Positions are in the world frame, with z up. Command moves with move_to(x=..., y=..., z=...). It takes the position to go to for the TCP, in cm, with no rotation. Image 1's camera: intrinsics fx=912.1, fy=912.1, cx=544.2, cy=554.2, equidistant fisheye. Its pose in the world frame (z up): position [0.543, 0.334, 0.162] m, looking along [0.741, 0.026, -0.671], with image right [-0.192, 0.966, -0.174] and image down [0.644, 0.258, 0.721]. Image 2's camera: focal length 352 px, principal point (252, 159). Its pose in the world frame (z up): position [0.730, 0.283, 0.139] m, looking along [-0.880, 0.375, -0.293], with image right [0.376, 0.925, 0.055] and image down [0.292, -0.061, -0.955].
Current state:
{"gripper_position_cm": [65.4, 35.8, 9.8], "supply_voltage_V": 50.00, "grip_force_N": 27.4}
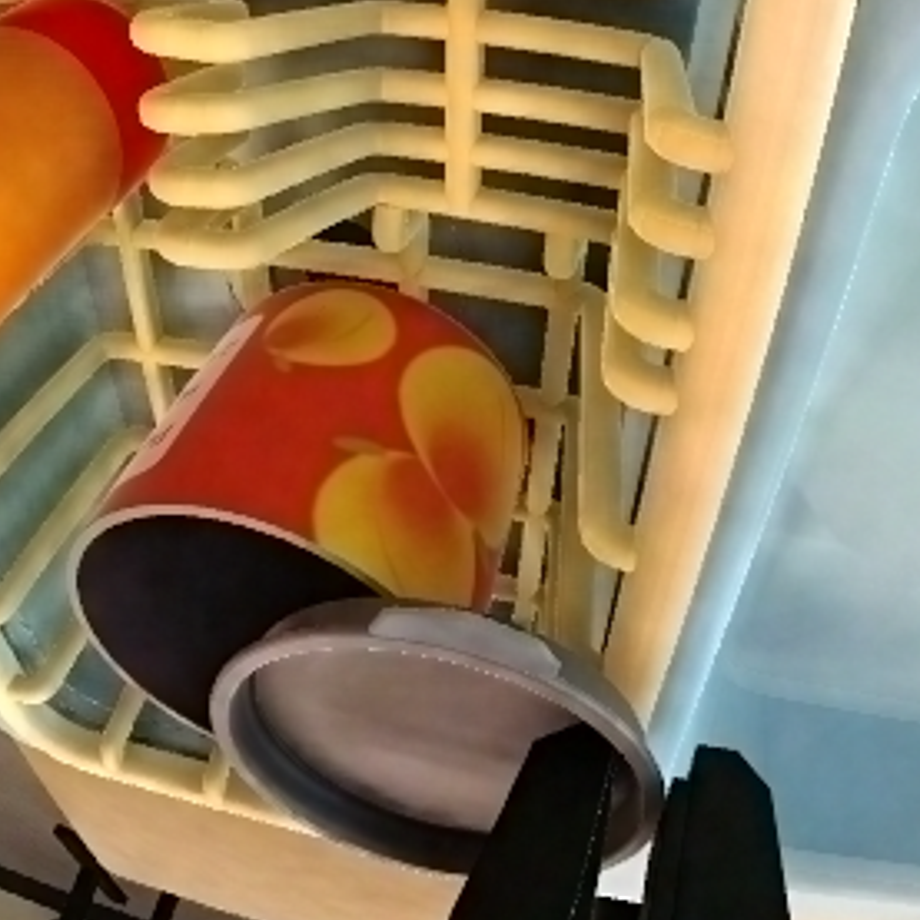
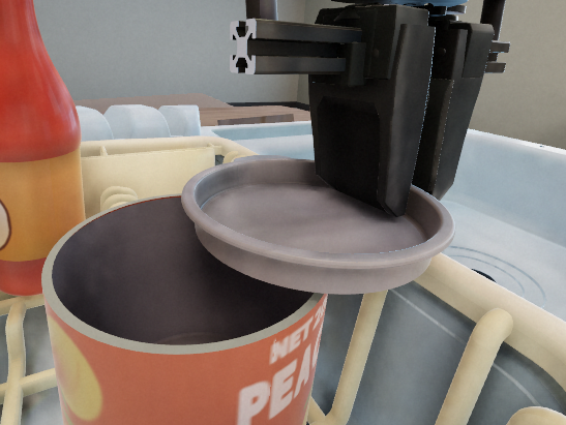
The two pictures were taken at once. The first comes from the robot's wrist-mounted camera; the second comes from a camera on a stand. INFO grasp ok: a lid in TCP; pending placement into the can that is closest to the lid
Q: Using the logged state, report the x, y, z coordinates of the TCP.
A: [65.4, 35.8, 9.8]

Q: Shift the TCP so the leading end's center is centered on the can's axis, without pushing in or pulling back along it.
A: move_to(x=65.2, y=32.8, z=9.8)

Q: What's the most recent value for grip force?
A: 27.4 N
